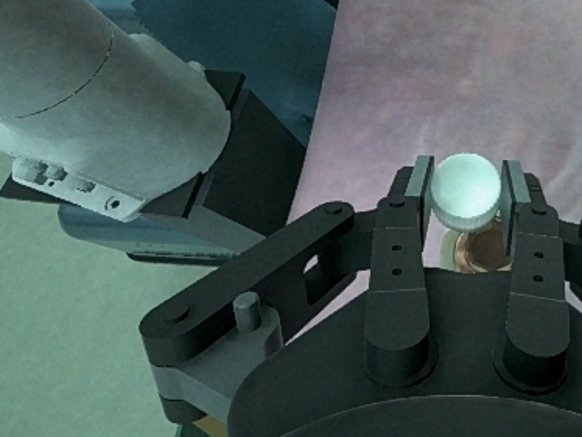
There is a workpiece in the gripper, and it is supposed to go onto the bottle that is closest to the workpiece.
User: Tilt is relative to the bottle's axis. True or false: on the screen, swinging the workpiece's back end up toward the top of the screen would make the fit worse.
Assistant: True
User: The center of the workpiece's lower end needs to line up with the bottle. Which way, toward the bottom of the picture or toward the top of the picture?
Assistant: down
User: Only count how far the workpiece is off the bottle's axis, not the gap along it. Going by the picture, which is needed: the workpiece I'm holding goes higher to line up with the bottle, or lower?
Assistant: lower
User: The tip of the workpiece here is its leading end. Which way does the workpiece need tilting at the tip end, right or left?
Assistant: Right
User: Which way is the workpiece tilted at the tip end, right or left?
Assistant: Left
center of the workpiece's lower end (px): (465, 199)
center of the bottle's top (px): (490, 244)
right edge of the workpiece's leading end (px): (499, 200)
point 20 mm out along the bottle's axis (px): (490, 232)
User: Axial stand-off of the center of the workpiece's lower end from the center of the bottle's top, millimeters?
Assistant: Unclear from nearly end-on: roughly 11 to 31 mm. A look from the side would help.
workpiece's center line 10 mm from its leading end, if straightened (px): (463, 191)
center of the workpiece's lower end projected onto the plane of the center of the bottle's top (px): (467, 210)
